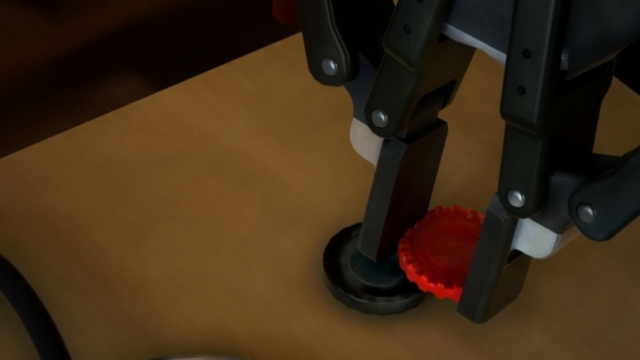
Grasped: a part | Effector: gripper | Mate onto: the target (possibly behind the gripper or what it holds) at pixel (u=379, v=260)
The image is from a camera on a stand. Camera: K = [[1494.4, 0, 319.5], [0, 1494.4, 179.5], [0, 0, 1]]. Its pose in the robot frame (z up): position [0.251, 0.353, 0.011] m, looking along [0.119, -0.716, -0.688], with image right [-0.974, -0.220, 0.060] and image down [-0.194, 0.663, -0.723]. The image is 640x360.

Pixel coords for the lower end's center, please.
(455, 259)
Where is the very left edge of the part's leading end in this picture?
(397, 249)
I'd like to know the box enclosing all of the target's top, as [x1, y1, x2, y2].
[322, 219, 436, 303]
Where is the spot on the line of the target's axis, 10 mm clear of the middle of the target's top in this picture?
(382, 235)
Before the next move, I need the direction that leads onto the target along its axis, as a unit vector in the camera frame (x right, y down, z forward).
[-0.06, 0.72, 0.69]
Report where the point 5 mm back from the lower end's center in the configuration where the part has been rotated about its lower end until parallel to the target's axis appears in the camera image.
(457, 246)
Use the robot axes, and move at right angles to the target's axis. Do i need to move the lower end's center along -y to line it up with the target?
Yes
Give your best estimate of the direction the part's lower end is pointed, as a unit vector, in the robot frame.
[0.01, 0.00, -1.00]
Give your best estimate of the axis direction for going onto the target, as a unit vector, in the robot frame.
[0.00, 0.00, -1.00]
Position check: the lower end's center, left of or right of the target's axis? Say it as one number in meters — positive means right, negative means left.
0.0206
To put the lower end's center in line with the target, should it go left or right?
Left
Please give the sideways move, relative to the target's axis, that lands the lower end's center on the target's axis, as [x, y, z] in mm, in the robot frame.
[20.7, -0.9, 0.0]
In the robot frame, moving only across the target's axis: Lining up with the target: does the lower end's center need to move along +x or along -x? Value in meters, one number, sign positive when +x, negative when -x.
0.0207
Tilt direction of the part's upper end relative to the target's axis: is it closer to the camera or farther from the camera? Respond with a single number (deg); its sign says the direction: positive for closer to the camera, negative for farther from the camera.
0.1
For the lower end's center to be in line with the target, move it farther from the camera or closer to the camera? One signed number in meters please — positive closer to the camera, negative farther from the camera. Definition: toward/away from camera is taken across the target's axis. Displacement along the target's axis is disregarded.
-0.0023
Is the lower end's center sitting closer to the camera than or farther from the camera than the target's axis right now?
Closer
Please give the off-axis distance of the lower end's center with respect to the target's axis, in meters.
0.0207
